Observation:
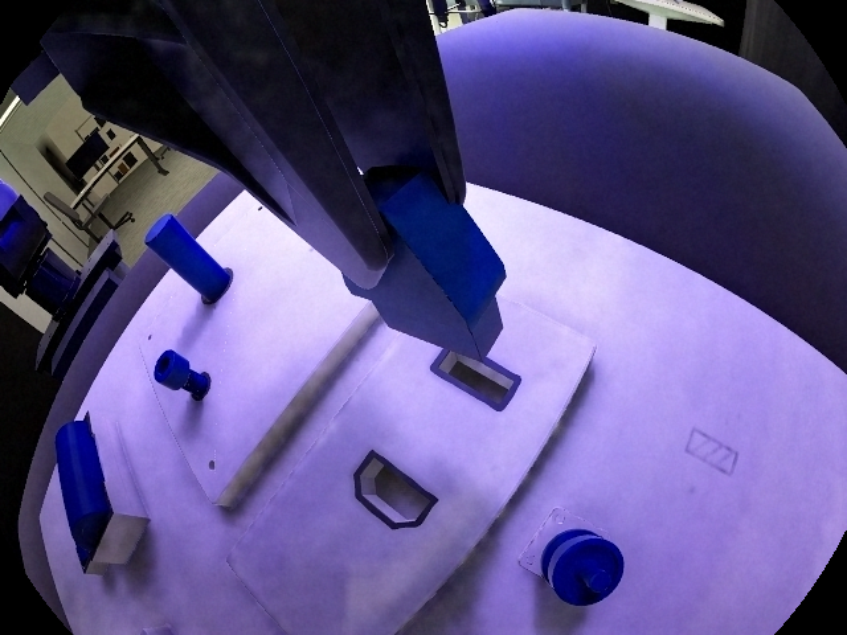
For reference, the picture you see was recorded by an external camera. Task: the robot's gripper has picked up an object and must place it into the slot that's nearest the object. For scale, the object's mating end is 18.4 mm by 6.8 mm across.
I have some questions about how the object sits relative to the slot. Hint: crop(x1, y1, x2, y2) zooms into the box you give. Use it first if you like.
crop(320, 120, 680, 480)
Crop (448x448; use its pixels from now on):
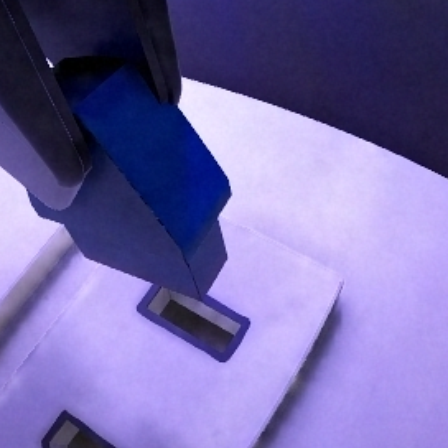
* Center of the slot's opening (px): [192, 315]
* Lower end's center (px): [151, 257]
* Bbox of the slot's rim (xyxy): [145, 280, 242, 354]
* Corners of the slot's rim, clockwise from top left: [165, 280], [242, 323], [223, 354], [145, 307]
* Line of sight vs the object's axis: 43 deg
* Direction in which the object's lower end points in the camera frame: [0.32, 0.64, 0.70]
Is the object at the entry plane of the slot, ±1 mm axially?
No
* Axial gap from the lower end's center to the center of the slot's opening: 34.8 mm
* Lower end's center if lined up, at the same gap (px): [171, 223]
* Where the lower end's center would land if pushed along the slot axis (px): [180, 338]
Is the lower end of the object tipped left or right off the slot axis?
Right
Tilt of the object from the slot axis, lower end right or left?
Right
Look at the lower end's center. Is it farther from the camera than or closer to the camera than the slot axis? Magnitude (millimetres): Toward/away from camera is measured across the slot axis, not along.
Closer, 4.1 mm
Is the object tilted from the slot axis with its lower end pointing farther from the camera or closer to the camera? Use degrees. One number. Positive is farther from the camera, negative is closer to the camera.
-12
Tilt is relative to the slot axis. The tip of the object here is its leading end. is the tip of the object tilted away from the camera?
no
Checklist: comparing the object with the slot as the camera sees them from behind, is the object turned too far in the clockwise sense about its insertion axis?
No
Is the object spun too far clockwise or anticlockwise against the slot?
anticlockwise
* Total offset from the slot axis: 5.5 mm
